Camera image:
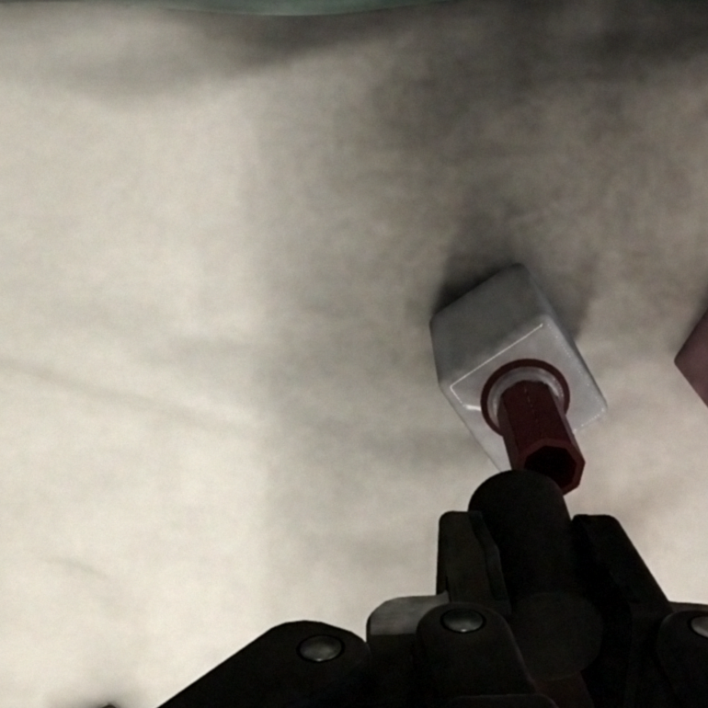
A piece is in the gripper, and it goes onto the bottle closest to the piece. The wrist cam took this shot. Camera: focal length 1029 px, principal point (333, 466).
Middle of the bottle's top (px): (549, 469)
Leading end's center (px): (515, 510)
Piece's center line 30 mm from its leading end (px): (543, 618)
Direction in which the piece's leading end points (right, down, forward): [0.02, -0.50, 0.87]
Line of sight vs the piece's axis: 33°
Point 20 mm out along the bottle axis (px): (568, 524)
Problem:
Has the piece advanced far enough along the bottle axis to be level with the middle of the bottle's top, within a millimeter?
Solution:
No
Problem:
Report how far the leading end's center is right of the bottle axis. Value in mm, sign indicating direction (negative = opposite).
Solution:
-8
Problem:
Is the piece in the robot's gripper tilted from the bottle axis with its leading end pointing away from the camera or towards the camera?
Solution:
Towards
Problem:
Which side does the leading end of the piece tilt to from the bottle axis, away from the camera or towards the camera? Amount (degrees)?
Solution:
Towards, 4°
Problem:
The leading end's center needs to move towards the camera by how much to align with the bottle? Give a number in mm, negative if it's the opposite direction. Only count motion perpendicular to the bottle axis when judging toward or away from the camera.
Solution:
2
